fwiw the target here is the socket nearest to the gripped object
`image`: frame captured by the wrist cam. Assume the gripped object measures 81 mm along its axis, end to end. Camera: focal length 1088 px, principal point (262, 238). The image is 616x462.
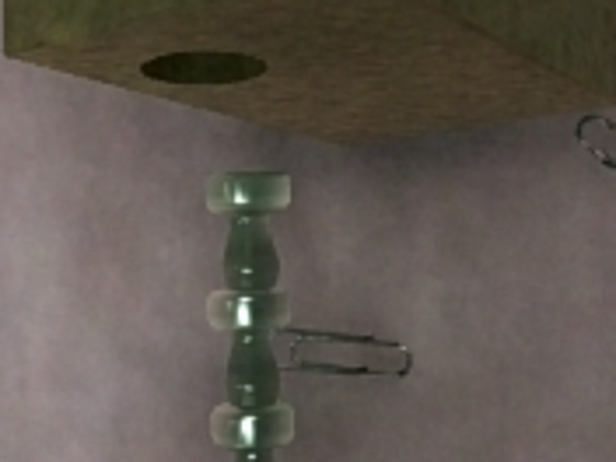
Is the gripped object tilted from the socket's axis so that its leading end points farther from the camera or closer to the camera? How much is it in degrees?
Closer, 8°
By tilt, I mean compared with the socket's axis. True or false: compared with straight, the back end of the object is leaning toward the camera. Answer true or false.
false
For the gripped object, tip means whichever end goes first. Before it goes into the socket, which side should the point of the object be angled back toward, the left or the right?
It should be angled back toward the right.
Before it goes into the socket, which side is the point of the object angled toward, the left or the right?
It's angled toward the left.
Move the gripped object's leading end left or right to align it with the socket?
Left
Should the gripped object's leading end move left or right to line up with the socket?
Left
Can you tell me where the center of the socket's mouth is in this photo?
(204, 69)
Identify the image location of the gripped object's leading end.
(246, 173)
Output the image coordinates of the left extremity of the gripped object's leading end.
(204, 174)
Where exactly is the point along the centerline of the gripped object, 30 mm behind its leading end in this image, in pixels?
(255, 389)
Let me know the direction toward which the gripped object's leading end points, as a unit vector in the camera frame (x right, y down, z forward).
[-0.04, -1.00, -0.04]
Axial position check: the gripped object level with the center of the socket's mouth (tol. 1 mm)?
No
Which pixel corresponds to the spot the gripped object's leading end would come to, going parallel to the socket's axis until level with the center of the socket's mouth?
(245, 75)
